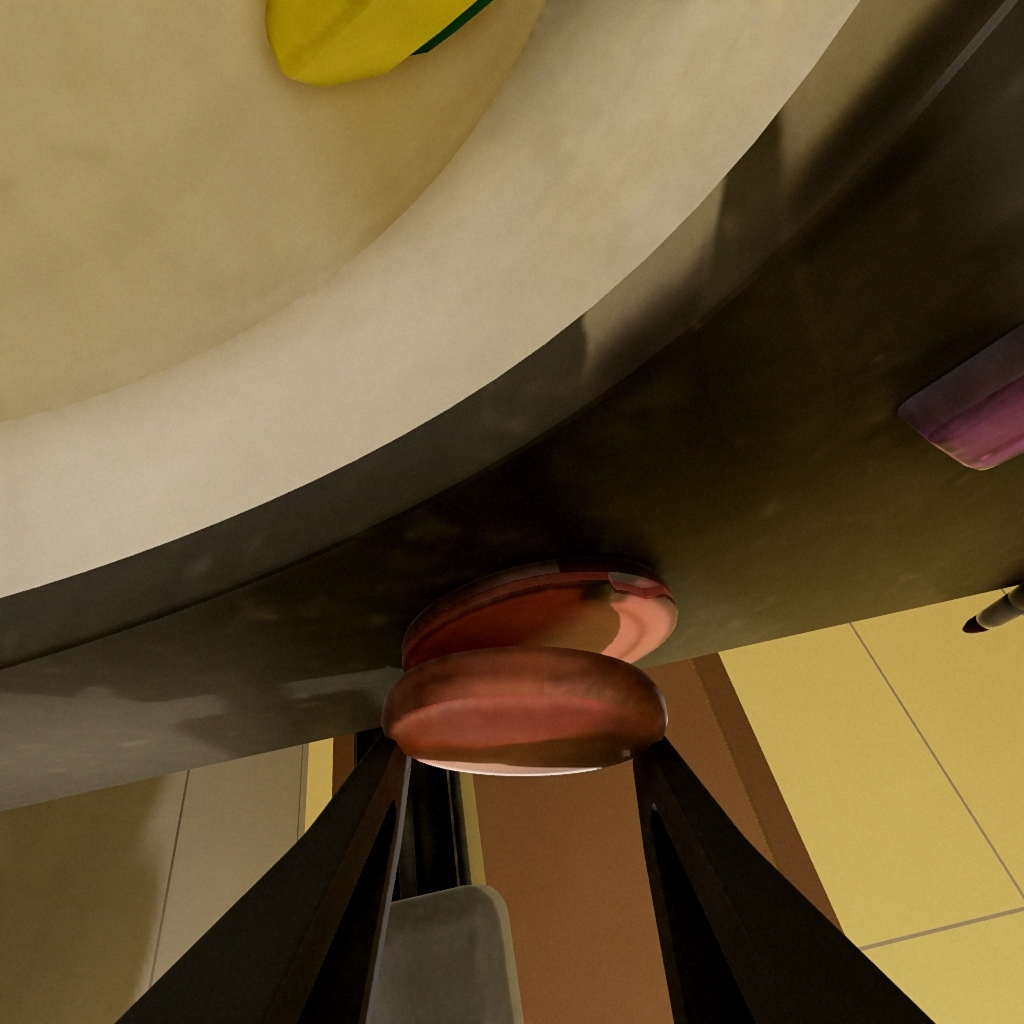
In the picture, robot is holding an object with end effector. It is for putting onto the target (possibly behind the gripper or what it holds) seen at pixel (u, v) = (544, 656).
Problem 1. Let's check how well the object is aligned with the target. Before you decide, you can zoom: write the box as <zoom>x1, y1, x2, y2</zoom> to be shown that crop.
<zoom>140, 370, 730, 960</zoom>
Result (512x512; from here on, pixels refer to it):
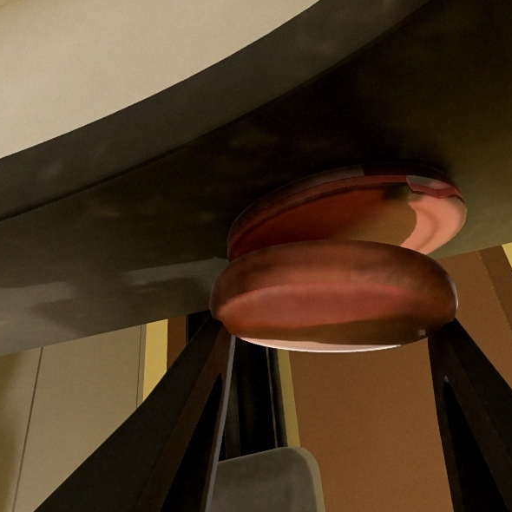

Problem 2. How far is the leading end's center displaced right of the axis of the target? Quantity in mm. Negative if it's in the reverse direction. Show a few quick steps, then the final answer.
Leading end at (332, 280), target at (351, 248)
Gap along the axis ≈ 8.7 mm
Pushed straight on, it lands at (325, 246)
Its miss has a component of 25.0 px left
Scale that way ≈ 3.76 px/mm
Offset = 25.0 / 3.76 = 6.6 mm
=> -6.6

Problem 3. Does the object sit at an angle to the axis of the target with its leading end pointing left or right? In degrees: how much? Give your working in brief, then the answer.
Leading end at (332, 280)
10 mm back along its center line: (332, 322)
If it were straight, that would be at (340, 322)
The difference has a component of 8.0 px left
At about 4.26 px/mm, that's 8.0 / 4.26 = 1.9 mm
Its tail end leans asin(1.9 / 10) = 11° that way, so its leading end points right
=> right, 11°

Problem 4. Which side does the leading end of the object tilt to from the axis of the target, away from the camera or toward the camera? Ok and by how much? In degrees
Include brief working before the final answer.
If it were straight, the object would be seen about 73° from end-on
It's seen about 70° from end-on
Its tail end leans 73 - 70 = 3° toward the camera, so its leading end points away from the camera
=> away, 3°

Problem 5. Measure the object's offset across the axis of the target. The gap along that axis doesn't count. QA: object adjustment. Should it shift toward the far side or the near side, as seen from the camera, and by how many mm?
Far side, 5.2 mm
